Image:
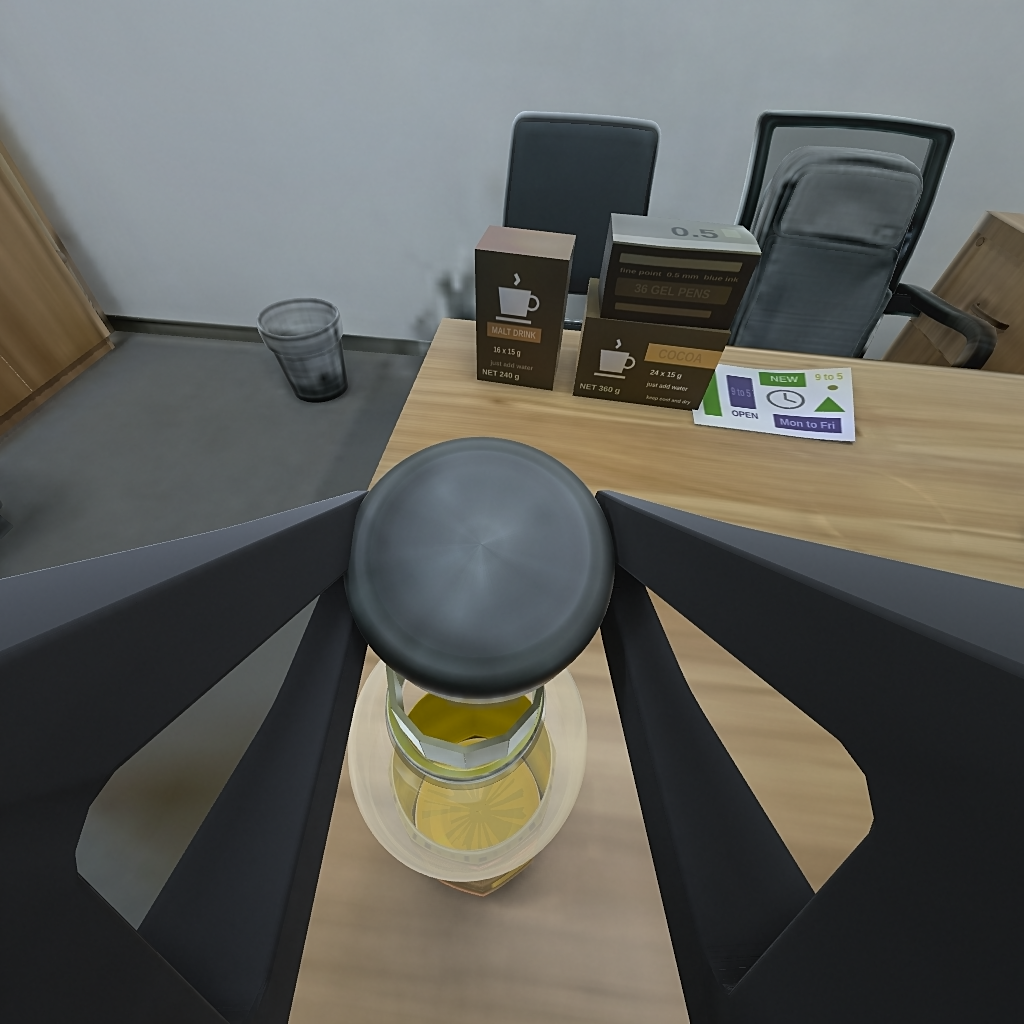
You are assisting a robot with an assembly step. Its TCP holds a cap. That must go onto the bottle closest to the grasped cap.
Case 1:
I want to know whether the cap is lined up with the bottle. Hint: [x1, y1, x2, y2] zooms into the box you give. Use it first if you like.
[230, 420, 730, 920]
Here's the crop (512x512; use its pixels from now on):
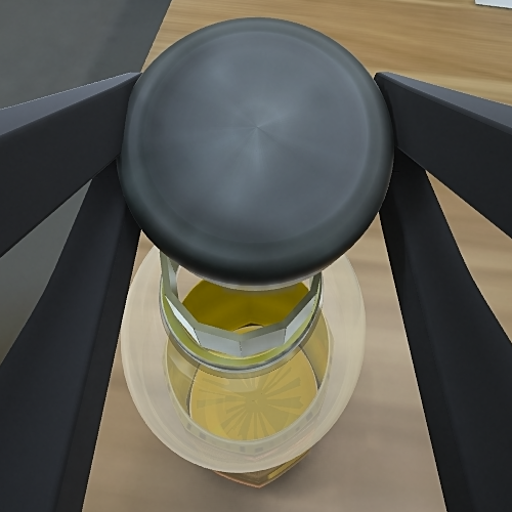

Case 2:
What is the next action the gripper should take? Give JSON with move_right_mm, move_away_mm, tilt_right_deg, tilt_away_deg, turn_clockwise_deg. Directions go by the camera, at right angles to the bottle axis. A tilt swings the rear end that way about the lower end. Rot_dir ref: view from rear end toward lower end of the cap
{"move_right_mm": -3.7, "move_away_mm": -4.1, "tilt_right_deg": 1, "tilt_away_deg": 16, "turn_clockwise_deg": 0}

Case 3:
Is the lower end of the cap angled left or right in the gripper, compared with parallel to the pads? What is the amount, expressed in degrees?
right, 1 degree

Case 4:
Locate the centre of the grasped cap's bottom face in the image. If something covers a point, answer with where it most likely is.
(258, 163)

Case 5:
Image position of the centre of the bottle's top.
(243, 250)

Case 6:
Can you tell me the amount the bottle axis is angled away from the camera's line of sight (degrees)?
22 degrees

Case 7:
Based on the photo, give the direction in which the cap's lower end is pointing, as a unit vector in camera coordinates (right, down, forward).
[-0.05, 0.42, 0.91]

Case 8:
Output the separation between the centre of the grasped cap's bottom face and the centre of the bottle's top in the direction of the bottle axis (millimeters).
29 mm

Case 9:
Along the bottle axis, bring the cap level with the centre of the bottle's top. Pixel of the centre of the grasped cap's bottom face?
(259, 231)

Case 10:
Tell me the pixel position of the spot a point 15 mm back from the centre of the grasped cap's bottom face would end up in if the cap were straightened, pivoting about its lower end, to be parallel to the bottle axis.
(257, 110)
